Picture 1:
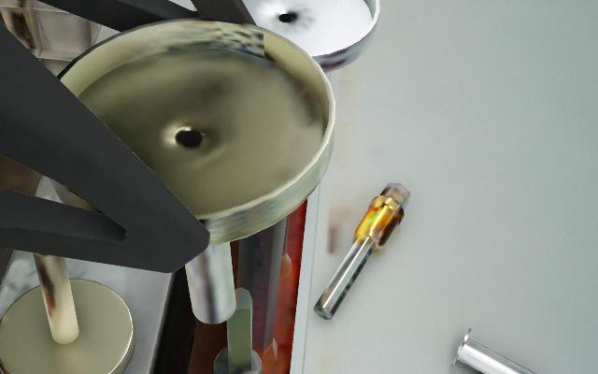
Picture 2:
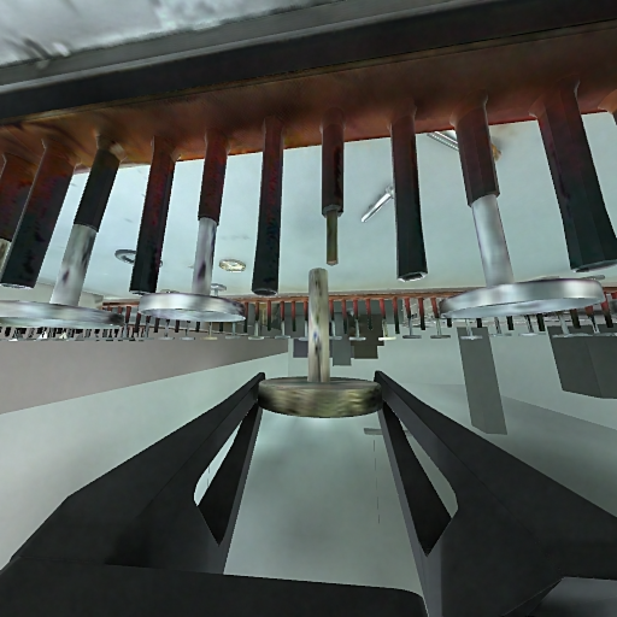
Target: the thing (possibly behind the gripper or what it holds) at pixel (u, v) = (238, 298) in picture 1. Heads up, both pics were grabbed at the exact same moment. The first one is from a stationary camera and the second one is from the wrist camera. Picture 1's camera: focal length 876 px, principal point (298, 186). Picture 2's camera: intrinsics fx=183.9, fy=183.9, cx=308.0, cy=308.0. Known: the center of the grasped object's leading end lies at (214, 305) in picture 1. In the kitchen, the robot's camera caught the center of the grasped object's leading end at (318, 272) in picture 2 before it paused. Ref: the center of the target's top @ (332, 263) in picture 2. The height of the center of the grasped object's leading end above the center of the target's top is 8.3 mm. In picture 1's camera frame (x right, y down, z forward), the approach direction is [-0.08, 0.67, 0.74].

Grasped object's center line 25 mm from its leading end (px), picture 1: (206, 251)
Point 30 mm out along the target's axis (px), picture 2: (333, 306)
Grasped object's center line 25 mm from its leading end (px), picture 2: (318, 309)
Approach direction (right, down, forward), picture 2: [0.00, -0.98, 0.19]
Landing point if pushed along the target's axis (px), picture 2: (318, 260)
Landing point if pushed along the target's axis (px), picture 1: (213, 321)

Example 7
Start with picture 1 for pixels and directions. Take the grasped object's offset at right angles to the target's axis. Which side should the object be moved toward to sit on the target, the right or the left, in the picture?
right

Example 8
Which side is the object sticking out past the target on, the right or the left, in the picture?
left

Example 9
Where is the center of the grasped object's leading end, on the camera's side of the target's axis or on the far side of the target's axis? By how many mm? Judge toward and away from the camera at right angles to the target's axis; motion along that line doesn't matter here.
8.6 mm to the camera's side

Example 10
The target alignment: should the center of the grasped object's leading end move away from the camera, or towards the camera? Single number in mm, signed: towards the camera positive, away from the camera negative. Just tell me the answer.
-8.6

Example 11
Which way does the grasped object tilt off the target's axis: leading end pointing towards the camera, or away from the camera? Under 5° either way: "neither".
neither

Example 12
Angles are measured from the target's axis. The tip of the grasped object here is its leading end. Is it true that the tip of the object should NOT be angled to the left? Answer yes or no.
no

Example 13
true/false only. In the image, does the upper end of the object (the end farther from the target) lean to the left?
true

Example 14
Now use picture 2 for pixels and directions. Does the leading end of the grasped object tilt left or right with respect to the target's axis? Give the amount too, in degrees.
0°
